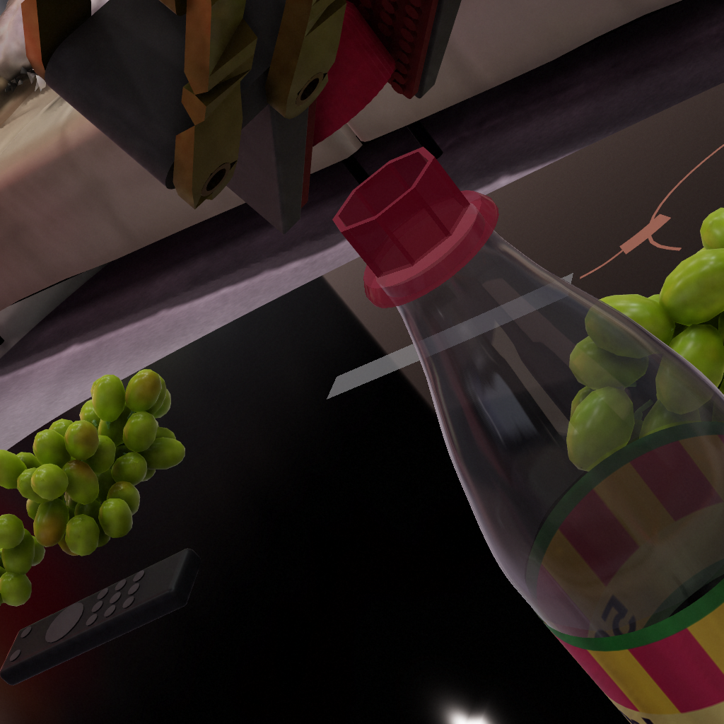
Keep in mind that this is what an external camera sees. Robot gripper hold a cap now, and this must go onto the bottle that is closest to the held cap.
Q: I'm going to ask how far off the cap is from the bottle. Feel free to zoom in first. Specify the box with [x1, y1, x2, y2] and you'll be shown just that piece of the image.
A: [140, 0, 470, 330]
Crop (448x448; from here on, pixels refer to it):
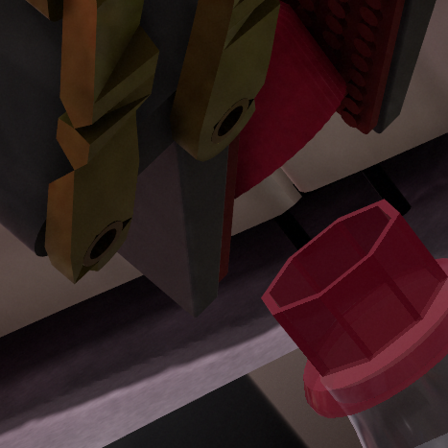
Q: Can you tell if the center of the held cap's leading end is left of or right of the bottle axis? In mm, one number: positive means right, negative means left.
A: 1.5
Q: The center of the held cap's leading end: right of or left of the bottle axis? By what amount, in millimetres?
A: 1.5 mm right
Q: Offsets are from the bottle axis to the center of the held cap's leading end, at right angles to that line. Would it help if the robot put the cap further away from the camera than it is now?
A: Yes
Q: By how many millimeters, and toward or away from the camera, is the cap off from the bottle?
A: 3.3 mm toward the camera.
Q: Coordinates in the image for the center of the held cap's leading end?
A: [257, 148]
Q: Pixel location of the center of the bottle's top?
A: [329, 256]
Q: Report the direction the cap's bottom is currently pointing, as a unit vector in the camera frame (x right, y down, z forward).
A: [0.59, 0.71, 0.39]
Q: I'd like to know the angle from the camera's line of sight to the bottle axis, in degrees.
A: 72
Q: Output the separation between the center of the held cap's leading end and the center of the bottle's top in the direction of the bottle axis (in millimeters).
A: 19.9
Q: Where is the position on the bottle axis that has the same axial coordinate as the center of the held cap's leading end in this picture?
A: [246, 150]
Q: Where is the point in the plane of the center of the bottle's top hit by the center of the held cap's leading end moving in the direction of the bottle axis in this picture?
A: [341, 255]
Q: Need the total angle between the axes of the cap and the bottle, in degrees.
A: 1
